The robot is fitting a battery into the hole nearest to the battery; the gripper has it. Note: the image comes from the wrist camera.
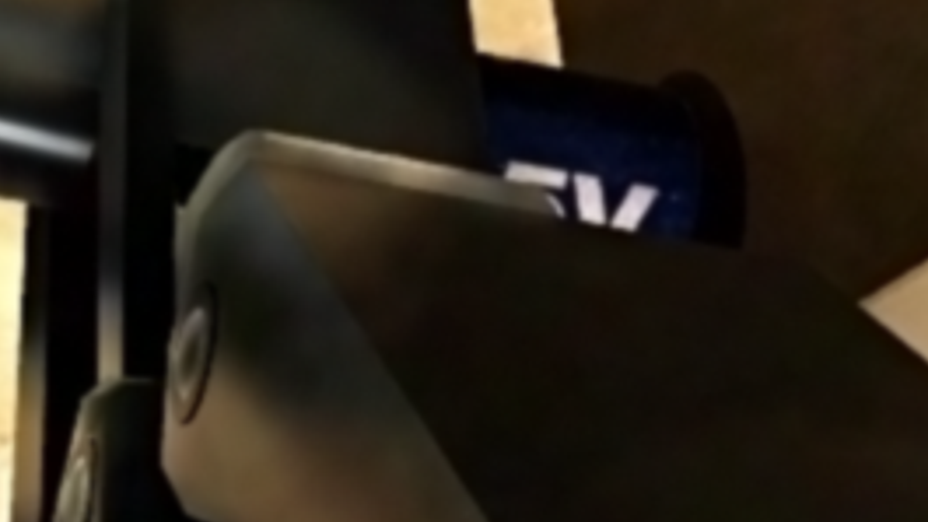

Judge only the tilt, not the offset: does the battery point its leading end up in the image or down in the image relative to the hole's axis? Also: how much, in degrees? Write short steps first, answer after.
Leading end at (657, 198)
30 mm back along its center line: (209, 115)
If it were straight, that would be at (215, 188)
The difference has a component of 74.1 px up in the image
At about 16.85 px/mm, that's 74.1 / 16.85 = 4.4 mm
Its tail end leans asin(4.4 / 30) = 8° that way, so its leading end points down in the image
Answer: down, 8°

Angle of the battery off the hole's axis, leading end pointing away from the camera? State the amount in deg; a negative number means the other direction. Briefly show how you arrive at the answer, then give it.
If it were straight, the battery would be seen about 61° from end-on
It's seen about 67° from end-on
Its tail end leans 67 - 61 = 6° farther from the camera, so its leading end points closer to the camera
Answer: -6

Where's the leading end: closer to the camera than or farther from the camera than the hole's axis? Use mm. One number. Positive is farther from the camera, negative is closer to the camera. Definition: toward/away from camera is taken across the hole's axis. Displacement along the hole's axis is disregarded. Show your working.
Leading end at (657, 198), hole at (683, 195)
Gap along the axis ≈ 4.9 mm
Pushed straight in, it lands at (724, 200)
Its miss has a component of 40.6 px closer to the camera
Scale that way ≈ 7.62 px/mm
Offset = 40.6 / 7.62 = 5.3 mm
Answer: -5.3

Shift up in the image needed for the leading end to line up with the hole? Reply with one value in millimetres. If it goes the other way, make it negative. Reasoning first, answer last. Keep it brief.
Leading end at (657, 198), hole at (683, 195)
Gap along the axis ≈ 4.9 mm
Pushed straight in, it lands at (724, 200)
Its miss has a component of 4.2 px down in the image
Scale that way ≈ 15.58 px/mm
Offset = 4.2 / 15.58 = 0.3 mm
Answer: 0.3
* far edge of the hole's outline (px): (624, 194)
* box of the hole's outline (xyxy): [625, 70, 746, 321]
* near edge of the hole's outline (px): (747, 196)
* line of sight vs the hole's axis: 61°
